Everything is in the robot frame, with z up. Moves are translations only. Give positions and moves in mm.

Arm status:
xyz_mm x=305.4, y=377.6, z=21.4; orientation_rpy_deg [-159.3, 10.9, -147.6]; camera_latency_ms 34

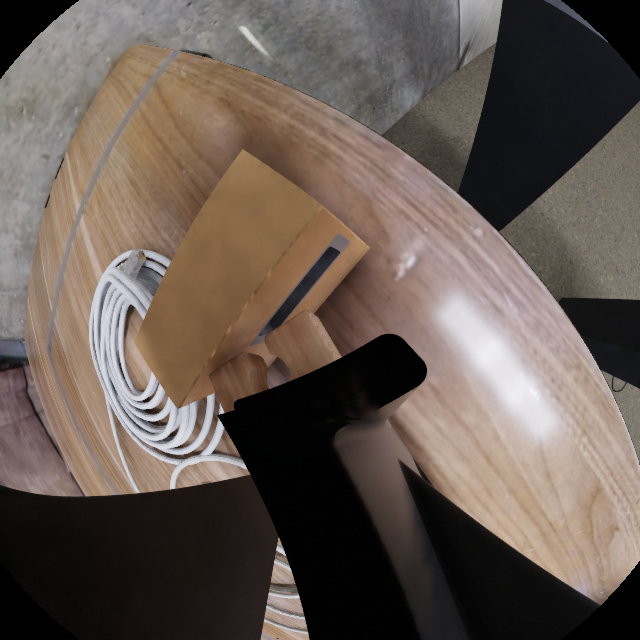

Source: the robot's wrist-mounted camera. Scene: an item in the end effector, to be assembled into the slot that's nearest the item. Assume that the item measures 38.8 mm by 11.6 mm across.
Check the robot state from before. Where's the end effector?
x=305.4, y=377.6, z=21.4
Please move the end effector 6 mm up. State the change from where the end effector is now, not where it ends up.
x=0.0, y=0.0, z=6.0
